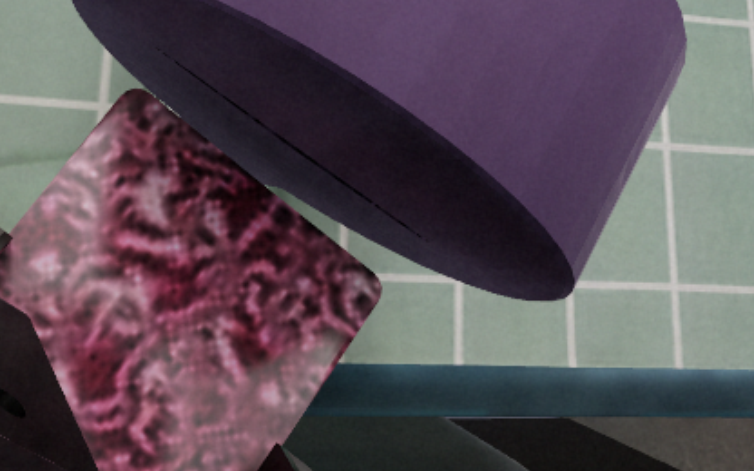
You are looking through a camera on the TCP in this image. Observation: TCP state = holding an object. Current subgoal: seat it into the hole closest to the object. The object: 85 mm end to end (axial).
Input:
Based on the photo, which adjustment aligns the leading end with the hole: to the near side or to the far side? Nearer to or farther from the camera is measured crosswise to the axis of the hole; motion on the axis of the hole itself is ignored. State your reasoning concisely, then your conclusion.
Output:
Leading end at (262, 183), hole at (291, 145)
Gap along the axis ≈ 7.2 mm
Pushed straight in, it lands at (284, 148)
Its miss has a component of 5.5 px to the far side
Scale that way ≈ 1.2 px/mm
Offset = 5.5 / 1.2 = 4.6 mm
So: near side
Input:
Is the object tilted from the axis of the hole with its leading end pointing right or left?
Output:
right
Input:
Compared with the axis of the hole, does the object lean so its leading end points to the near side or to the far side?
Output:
near side
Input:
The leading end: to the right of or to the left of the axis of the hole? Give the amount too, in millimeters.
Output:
0.7 mm left
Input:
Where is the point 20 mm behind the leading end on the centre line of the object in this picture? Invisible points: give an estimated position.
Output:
(189, 280)
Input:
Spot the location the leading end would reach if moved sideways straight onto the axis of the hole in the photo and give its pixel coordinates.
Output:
(268, 182)
